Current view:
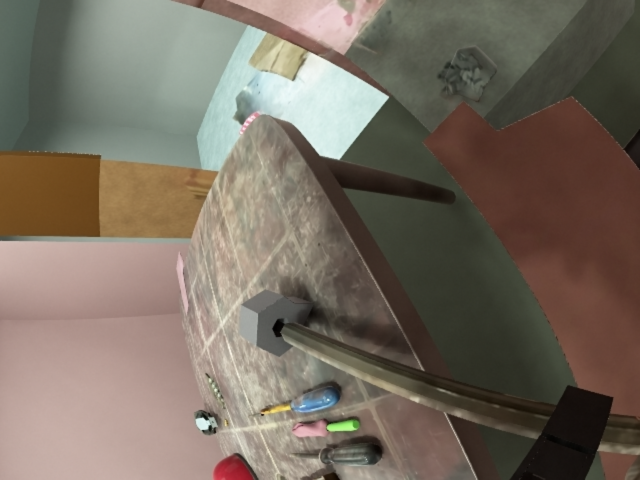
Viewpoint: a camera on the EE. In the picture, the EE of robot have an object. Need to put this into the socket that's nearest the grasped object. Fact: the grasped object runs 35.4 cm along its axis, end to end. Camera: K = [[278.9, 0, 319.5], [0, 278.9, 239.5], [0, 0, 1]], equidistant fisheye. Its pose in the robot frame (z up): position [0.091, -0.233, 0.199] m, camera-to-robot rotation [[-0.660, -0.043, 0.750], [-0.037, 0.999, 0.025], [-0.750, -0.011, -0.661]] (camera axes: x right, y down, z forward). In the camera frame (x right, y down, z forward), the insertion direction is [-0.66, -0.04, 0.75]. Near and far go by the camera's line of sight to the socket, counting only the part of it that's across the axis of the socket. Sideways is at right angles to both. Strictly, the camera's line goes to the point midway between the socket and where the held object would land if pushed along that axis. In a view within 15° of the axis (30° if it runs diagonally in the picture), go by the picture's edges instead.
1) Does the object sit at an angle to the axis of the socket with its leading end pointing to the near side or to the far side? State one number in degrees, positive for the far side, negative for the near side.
-0.8

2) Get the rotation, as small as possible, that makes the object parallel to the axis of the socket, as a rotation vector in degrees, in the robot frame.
[0, 1, 0]

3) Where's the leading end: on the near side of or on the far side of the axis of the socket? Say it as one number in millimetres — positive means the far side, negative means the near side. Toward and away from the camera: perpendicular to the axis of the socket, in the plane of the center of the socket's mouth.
+1.7

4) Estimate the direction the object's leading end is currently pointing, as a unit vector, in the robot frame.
[1.00, 0.00, 0.01]

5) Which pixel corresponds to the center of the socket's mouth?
[281, 327]

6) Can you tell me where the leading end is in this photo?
[288, 330]

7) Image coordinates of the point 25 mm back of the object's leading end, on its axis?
[303, 338]

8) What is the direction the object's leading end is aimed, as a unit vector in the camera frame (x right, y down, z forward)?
[-0.67, -0.04, 0.74]

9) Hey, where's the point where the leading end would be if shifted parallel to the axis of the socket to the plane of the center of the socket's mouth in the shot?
[282, 328]

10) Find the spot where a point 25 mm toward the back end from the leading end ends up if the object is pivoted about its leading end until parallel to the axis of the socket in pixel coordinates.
[303, 338]

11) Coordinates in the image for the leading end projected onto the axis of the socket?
[287, 330]
